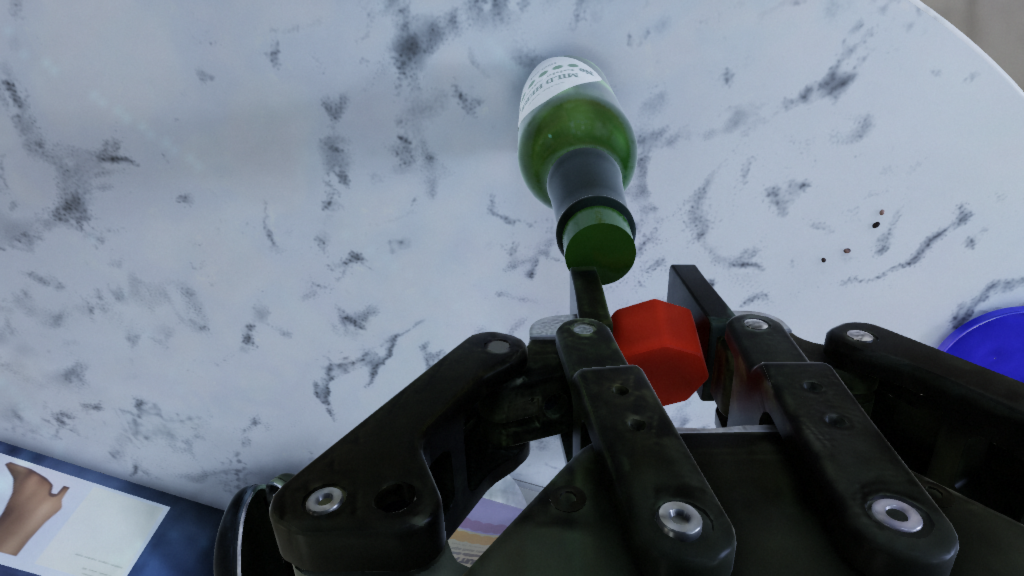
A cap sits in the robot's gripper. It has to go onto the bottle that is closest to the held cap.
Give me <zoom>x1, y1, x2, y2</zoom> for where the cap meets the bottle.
<zoom>480, 180, 750, 450</zoom>
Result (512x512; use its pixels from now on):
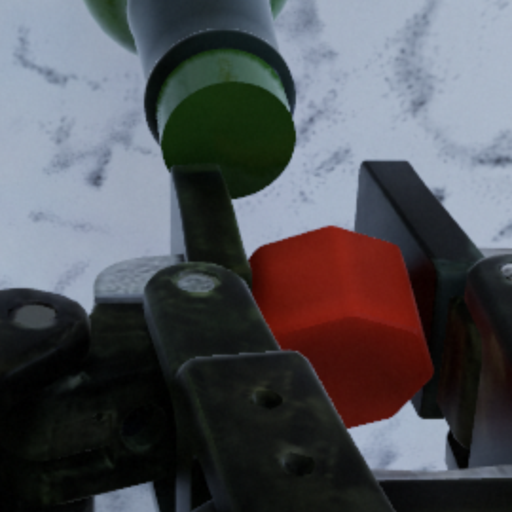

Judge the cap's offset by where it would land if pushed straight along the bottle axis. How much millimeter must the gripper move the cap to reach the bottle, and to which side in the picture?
6.5 mm to the left

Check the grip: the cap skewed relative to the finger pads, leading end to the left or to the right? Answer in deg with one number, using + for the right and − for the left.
0

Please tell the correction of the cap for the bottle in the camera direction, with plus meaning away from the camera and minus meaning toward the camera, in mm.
-10.3 mm

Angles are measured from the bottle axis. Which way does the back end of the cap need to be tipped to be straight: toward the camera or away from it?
The back end needs to be tipped toward the camera.

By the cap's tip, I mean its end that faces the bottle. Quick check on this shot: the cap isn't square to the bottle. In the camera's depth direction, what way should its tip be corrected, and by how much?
Away from the camera, 10°
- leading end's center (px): [317, 292]
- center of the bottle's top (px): [228, 142]
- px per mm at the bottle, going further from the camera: 5.8
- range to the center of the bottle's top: 16.6 cm
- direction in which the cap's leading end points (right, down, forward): [0.00, -0.67, 0.74]
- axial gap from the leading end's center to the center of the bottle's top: 26.9 mm
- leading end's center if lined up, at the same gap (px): [252, 243]
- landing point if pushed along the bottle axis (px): [285, 187]
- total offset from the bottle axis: 12.1 mm
